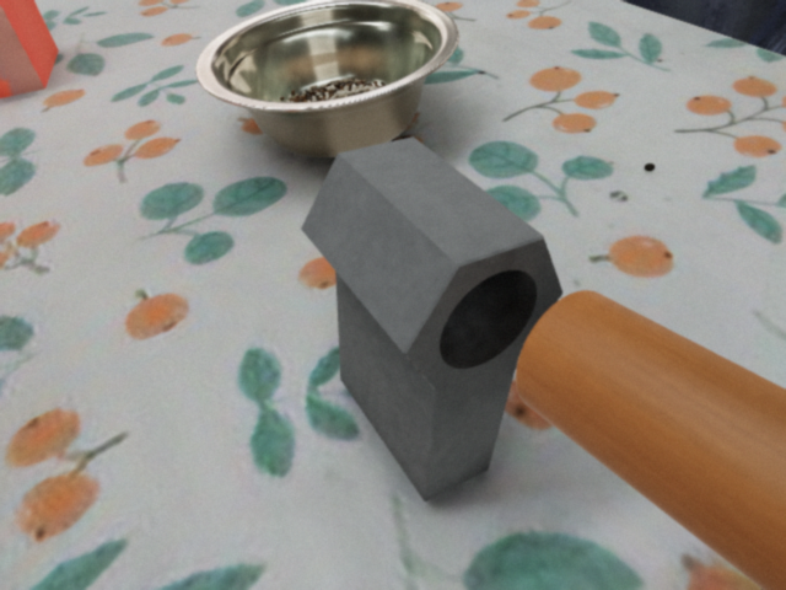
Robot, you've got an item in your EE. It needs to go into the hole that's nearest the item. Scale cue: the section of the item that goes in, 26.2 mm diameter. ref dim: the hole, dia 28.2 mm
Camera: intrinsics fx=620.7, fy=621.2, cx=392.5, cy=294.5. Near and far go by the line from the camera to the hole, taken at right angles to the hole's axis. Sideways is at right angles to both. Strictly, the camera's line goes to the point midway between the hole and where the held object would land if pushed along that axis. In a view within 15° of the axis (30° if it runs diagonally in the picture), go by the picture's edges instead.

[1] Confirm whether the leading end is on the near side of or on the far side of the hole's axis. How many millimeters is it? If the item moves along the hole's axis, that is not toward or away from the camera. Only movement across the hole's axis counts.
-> 9.9 mm to the near side

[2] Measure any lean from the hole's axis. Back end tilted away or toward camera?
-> toward

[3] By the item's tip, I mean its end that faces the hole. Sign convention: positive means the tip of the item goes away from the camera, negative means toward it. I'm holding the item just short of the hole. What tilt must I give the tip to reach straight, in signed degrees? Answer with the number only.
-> -5

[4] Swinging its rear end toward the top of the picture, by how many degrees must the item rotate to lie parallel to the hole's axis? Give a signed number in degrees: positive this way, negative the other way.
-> -8

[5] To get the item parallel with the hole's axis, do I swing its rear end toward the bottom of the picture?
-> yes

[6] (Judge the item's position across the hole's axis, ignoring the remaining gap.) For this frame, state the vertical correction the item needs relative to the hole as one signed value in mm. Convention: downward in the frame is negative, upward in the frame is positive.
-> -6.2 mm

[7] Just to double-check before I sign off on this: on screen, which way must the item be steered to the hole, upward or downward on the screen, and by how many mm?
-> Downward, 6.2 mm

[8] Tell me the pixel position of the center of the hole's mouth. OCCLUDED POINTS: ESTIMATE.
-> (489, 321)

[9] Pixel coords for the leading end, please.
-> (560, 348)

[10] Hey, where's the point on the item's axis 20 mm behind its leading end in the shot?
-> (648, 405)

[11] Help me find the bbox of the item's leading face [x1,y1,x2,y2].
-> [512, 288, 605, 404]

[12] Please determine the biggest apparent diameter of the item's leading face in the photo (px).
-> 132

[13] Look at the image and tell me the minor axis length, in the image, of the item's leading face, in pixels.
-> 70

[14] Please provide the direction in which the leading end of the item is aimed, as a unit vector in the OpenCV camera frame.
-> [-0.55, -0.42, 0.72]

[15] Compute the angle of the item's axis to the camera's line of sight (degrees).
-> 59

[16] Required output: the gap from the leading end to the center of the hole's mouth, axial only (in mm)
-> 22.3

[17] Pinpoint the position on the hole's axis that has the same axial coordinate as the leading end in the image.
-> (555, 385)

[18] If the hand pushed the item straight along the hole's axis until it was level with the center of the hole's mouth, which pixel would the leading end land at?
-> (490, 284)
